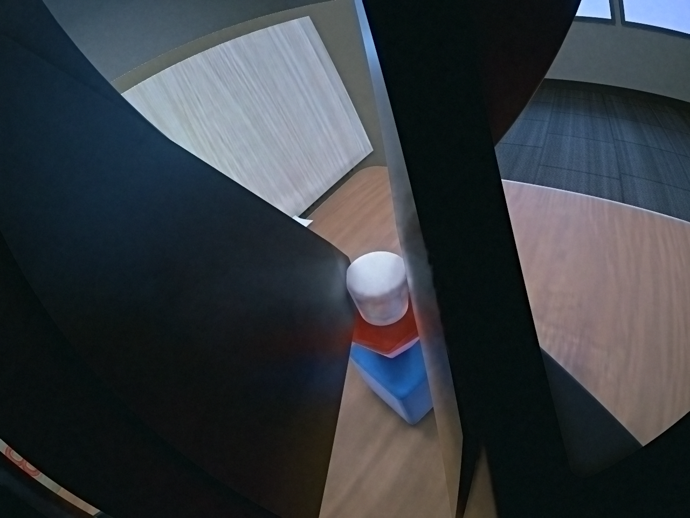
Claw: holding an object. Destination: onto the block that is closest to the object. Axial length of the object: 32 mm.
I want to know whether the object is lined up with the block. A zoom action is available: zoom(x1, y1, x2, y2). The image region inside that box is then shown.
zoom(290, 180, 550, 440)
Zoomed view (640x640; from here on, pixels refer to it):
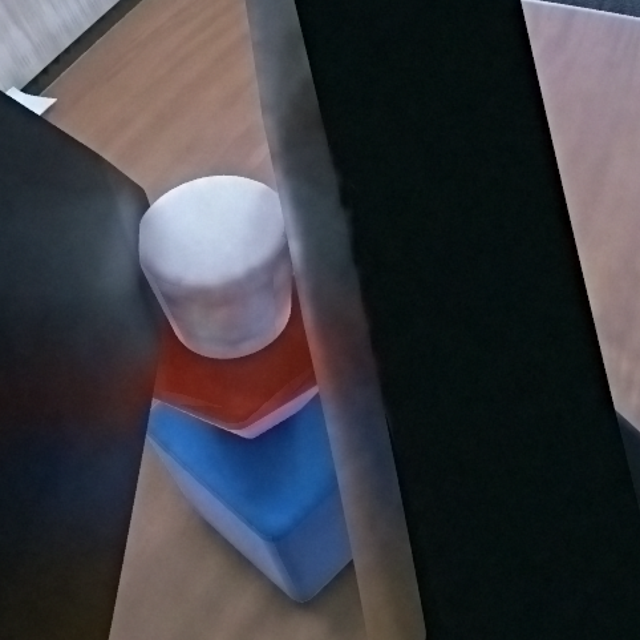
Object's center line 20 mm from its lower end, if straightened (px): (215, 301)
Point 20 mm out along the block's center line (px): (250, 312)
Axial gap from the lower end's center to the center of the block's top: 1 mm
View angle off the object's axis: 34.1 deg

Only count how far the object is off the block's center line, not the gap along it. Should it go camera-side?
Yes.

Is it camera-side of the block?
No.
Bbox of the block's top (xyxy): [133, 283, 431, 544]
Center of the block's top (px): (279, 400)
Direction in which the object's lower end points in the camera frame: [0.24, 0.73, 0.63]

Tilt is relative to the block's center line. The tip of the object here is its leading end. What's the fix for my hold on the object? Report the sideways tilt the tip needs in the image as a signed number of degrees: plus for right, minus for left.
4.3°

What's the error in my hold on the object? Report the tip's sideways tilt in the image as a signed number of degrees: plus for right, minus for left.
-4.3°
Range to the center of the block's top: 10.5 cm
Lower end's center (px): (250, 391)
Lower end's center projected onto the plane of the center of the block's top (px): (251, 395)
